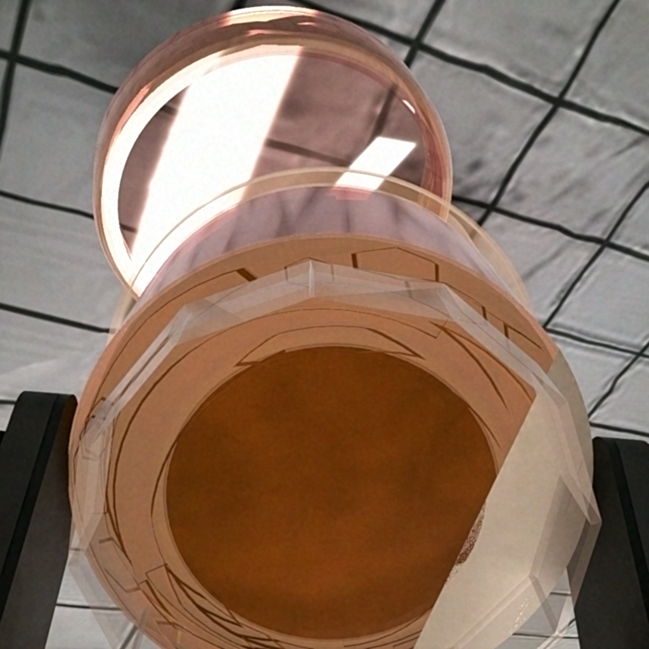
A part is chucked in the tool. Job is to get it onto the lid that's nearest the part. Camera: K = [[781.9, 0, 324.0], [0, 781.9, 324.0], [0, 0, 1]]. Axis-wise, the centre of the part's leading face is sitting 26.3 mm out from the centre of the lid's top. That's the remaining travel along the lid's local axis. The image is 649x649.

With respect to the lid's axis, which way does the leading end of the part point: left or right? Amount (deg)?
5° right
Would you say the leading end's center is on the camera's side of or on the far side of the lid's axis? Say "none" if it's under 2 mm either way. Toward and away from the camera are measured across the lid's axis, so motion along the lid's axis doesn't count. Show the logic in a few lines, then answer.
Leading end at (324, 376), lid at (281, 217)
Gap along the axis ≈ 26.3 mm
Pushed straight on, it lands at (302, 297)
Its miss has a component of 82.4 px away from the camera
Scale that way ≈ 3.77 px/mm
Offset = 82.4 / 3.77 = 21.9 mm
Answer: far side
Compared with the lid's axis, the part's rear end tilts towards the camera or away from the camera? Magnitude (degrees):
23° towards
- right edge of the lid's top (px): (454, 168)
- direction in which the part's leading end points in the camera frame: [-0.02, -0.30, 0.95]
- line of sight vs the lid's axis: 33°
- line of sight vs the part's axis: 22°
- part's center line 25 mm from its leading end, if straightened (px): (352, 472)
